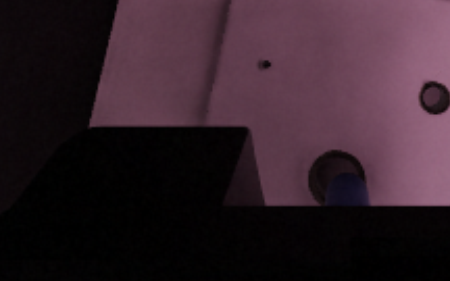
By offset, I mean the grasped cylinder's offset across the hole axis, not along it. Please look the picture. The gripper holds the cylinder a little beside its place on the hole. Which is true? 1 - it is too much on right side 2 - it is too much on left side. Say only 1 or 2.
1
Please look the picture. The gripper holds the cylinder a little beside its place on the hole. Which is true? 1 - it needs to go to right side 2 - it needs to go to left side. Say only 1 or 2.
2
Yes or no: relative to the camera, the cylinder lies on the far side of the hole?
Yes
